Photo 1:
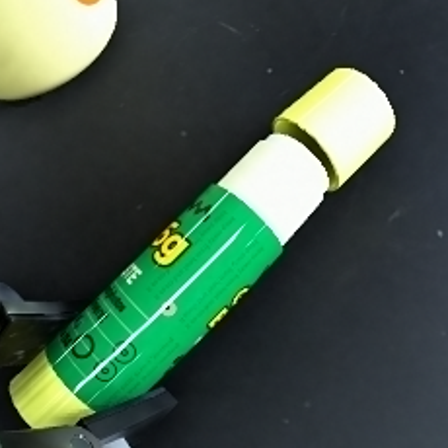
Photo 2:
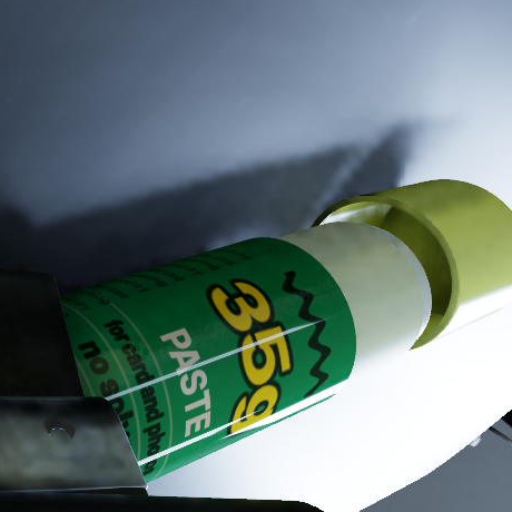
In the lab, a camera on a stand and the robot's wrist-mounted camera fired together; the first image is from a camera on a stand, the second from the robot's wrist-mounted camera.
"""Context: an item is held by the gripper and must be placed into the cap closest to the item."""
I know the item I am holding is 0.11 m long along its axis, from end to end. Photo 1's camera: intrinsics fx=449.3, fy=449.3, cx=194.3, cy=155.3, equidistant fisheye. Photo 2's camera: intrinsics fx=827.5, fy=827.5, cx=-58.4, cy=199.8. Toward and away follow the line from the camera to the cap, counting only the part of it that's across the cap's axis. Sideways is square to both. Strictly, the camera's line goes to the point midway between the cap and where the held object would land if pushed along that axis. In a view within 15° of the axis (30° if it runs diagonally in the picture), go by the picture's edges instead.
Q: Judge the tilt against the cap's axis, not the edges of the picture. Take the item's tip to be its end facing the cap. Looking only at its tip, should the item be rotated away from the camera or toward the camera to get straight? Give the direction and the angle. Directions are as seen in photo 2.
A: Away from the camera, 5.6°
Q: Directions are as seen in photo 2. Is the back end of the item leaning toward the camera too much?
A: No
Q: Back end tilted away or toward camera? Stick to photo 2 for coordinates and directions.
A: away
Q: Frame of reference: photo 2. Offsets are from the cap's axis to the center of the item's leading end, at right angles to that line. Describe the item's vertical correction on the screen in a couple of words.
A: Move it up
